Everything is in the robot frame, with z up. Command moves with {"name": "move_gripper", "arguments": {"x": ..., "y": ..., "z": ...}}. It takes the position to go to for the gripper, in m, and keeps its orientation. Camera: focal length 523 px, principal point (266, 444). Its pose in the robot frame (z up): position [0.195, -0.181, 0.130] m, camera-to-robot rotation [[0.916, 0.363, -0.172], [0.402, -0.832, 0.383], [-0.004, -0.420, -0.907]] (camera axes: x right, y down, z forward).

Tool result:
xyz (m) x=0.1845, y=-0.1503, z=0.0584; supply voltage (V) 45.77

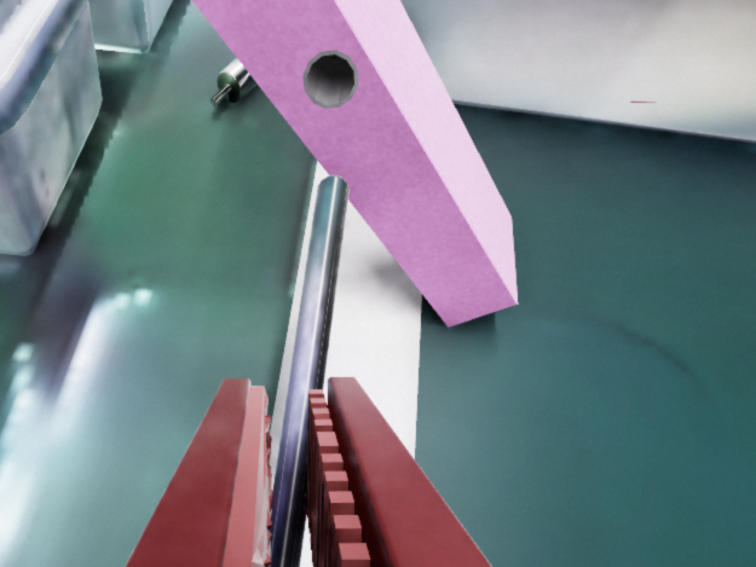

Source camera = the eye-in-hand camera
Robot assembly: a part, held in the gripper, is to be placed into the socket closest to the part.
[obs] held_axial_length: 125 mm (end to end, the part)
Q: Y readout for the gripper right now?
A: -0.1503 m

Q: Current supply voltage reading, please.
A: 45.77 V

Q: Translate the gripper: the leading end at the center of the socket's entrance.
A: {"name": "move_gripper", "arguments": {"x": 0.1752, "y": -0.1286, "z": 0.0620}}
